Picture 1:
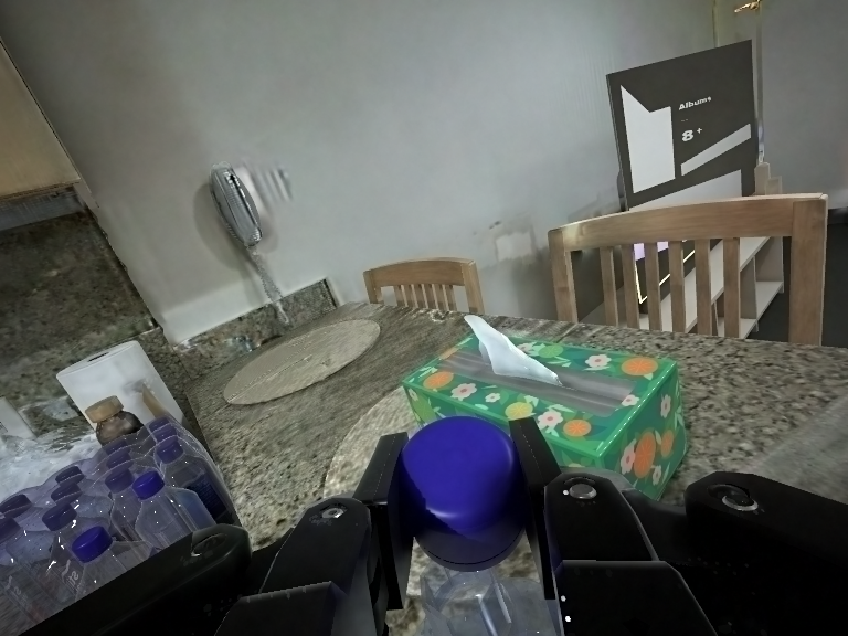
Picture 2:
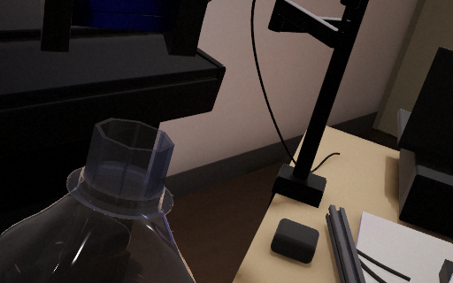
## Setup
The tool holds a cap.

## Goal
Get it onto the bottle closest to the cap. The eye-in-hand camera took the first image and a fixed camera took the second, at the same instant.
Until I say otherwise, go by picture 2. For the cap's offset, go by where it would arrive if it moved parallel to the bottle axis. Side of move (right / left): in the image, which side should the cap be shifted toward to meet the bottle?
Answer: Right
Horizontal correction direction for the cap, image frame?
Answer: right
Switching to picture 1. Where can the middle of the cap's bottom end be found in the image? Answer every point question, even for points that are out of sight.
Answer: x=467, y=508
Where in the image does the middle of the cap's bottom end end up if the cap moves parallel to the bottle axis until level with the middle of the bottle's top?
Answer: x=496, y=586
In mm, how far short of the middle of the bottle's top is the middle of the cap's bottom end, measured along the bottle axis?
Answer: 29 mm
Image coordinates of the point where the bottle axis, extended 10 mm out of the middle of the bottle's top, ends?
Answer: x=446, y=555
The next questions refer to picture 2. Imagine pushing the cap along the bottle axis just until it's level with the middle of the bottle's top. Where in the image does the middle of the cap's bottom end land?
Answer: x=95, y=122
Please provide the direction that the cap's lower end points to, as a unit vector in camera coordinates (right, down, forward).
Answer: [-0.07, 0.99, 0.15]
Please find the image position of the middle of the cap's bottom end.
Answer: x=118, y=28
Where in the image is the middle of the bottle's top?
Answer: x=134, y=134
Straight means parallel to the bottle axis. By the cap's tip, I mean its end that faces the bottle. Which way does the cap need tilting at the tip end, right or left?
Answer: Left
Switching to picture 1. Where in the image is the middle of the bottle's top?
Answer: x=456, y=579
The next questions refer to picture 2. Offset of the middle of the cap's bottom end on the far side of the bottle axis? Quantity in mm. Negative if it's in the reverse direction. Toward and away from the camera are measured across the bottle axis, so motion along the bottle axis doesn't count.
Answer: +2
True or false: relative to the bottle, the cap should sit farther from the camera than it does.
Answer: False
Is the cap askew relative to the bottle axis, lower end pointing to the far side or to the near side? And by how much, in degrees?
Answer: Near side, 13 degrees
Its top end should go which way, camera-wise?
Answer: Toward the camera.
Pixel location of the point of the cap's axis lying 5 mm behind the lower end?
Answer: x=119, y=10
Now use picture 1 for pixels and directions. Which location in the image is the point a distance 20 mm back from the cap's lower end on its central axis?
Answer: x=456, y=460
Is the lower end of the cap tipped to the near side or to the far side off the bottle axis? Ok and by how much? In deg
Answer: Far side, 16 degrees
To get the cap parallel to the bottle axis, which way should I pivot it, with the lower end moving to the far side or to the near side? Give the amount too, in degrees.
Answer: Near side, 16 degrees
